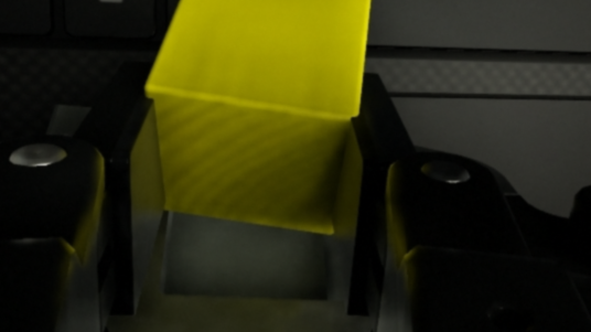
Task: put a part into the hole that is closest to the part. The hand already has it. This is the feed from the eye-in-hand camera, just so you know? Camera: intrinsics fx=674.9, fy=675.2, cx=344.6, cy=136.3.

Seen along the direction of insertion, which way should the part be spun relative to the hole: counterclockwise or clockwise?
It should be spun counterclockwise.
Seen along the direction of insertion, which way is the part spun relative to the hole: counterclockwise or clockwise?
It's spun clockwise.
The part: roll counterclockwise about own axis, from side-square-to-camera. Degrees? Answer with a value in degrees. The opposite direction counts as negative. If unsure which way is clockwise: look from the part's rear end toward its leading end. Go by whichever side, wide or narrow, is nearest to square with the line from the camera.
-7
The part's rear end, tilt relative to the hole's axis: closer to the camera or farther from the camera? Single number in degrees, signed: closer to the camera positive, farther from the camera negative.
5
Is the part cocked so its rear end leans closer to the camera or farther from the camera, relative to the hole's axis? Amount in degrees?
5° closer
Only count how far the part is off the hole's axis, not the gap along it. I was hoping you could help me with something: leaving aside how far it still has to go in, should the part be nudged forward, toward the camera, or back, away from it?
forward
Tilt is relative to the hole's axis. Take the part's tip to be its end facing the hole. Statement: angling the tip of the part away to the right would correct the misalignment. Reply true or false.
false
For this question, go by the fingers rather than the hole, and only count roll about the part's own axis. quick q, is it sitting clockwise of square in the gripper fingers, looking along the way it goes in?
yes
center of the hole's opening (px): (258, 217)
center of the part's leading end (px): (262, 154)
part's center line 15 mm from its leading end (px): (266, 96)
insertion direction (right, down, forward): [-0.20, 0.71, 0.68]
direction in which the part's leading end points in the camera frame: [-0.13, 0.65, 0.75]
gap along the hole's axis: 3 mm
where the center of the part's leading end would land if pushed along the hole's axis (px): (260, 167)
